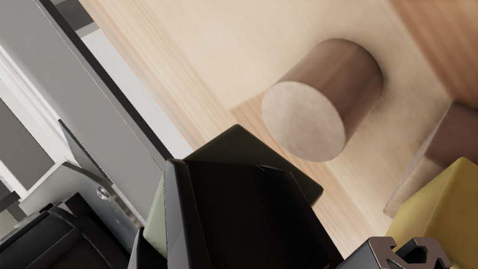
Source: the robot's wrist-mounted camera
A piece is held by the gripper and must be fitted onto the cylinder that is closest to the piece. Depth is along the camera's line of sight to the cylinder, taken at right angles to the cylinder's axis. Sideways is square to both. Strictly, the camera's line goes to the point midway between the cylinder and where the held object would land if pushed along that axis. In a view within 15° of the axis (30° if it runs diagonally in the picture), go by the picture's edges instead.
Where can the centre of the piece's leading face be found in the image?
(260, 188)

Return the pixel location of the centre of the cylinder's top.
(300, 124)

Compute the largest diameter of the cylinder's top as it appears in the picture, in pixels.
97

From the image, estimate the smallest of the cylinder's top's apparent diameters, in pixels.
67

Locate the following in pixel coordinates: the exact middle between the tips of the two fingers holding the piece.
(202, 208)

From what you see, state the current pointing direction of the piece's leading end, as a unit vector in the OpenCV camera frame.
[0.54, -0.40, 0.74]

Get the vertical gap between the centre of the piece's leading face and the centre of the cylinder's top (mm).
24.7

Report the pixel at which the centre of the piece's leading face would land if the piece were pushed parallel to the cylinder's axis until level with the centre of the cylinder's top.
(306, 136)

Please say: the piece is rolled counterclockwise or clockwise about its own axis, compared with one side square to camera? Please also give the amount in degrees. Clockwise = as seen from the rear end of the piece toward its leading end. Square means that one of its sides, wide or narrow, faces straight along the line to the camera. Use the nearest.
11° counterclockwise

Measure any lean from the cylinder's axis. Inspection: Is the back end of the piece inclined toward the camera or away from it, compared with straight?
The back end is inclined 12° toward the camera.

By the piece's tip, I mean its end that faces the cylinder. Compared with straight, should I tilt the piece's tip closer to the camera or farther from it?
Closer to the camera.

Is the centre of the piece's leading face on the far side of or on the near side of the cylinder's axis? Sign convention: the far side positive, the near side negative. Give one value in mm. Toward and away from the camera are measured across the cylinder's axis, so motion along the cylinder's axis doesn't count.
2.4

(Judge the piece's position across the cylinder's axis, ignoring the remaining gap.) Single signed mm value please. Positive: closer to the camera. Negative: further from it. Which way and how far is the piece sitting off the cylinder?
-2.4
